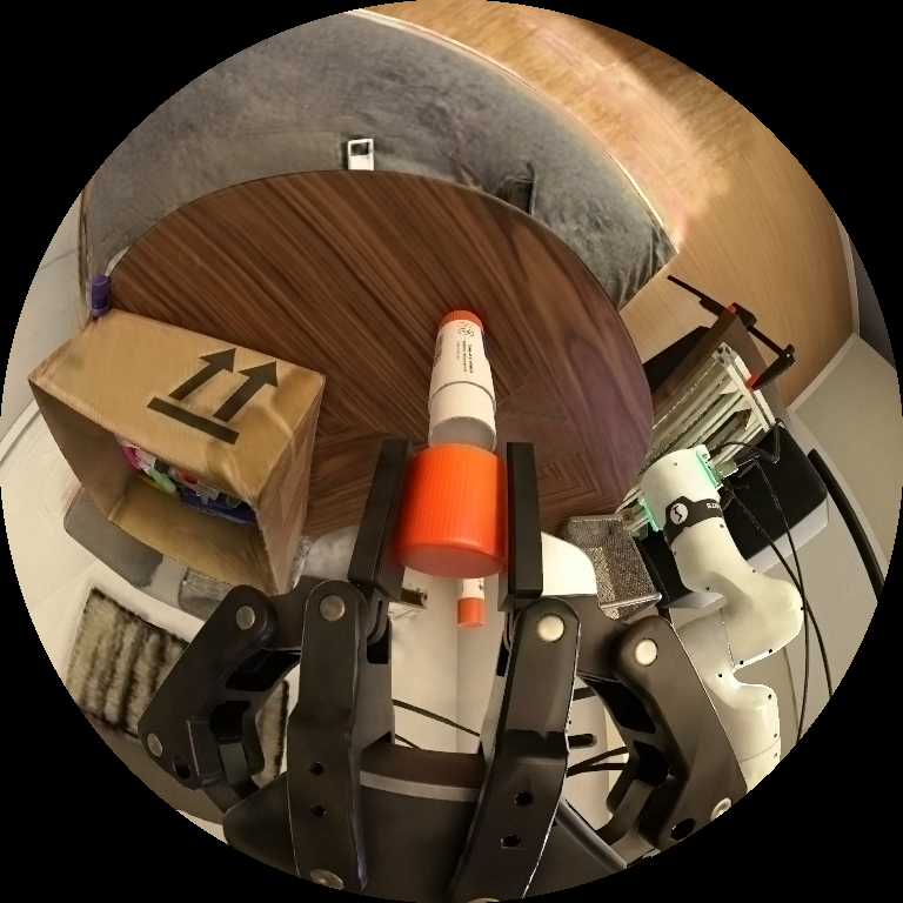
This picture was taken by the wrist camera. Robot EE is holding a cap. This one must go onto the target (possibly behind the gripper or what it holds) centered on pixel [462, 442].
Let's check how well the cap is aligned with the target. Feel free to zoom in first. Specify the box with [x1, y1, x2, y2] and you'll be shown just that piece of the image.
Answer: [280, 370, 570, 660]
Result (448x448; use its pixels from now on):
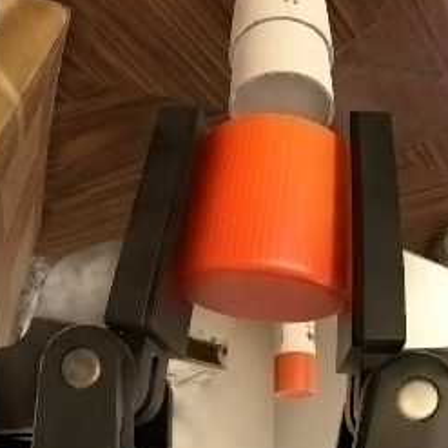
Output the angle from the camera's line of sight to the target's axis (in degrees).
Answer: 43
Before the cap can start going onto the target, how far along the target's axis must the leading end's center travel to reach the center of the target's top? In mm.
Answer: 22.8 mm
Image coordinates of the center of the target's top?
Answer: (281, 112)
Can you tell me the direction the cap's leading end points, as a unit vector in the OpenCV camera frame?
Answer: [0.11, -0.78, 0.62]
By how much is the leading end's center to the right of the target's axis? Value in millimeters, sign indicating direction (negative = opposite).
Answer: -1.0
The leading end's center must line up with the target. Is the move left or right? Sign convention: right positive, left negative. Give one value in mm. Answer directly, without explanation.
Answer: 1.0
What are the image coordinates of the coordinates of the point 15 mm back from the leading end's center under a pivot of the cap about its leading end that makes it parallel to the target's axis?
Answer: (276, 234)
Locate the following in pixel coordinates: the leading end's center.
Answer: (276, 162)
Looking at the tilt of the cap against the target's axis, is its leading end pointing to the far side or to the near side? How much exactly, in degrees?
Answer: 6 degrees to the near side
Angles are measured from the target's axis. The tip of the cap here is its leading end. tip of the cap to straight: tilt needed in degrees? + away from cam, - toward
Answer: +6°
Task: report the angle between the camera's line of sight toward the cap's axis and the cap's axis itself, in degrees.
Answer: 56
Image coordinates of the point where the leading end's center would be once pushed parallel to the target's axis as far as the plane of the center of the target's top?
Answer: (276, 79)
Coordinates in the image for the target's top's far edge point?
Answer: (281, 148)
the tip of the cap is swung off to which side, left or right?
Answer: right
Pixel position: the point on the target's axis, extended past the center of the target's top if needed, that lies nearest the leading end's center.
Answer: (282, 194)
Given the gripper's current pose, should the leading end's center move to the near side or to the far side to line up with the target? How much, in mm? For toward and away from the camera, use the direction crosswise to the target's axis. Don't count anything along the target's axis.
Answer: 9.5 mm to the far side
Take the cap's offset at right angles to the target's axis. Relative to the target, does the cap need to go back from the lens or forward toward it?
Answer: Back from the lens, 9.5 mm.
